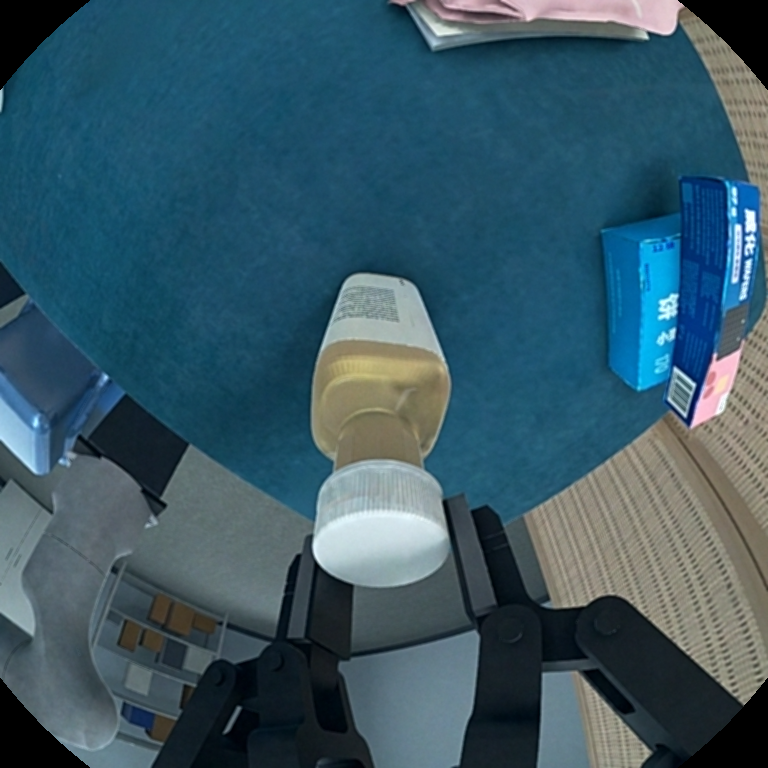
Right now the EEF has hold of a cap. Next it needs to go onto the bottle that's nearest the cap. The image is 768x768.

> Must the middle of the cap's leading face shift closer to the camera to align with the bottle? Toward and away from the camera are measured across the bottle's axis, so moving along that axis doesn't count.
no
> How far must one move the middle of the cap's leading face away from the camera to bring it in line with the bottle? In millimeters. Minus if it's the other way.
6
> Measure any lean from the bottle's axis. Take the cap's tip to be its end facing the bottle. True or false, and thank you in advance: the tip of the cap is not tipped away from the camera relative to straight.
False
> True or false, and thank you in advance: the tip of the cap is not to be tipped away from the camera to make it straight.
True
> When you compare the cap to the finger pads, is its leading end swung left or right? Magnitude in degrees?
0 deg
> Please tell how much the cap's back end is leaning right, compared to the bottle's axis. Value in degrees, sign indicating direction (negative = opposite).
0
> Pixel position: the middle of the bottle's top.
[379, 489]
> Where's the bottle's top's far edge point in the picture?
[379, 515]
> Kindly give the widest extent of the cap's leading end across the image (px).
125 px
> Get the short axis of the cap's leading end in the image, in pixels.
84 px
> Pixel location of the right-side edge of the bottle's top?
[426, 487]
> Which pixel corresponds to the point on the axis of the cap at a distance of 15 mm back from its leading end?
[381, 546]
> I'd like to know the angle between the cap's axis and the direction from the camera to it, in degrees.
47 deg
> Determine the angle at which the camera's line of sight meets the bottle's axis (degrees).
51 deg
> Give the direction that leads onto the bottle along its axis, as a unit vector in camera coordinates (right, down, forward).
[-0.02, -0.54, 0.84]
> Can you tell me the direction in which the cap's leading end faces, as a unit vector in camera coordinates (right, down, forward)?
[-0.02, -0.44, 0.90]
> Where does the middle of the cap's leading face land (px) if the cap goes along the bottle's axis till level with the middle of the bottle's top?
[380, 477]
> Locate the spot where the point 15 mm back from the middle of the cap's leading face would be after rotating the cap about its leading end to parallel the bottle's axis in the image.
[381, 550]
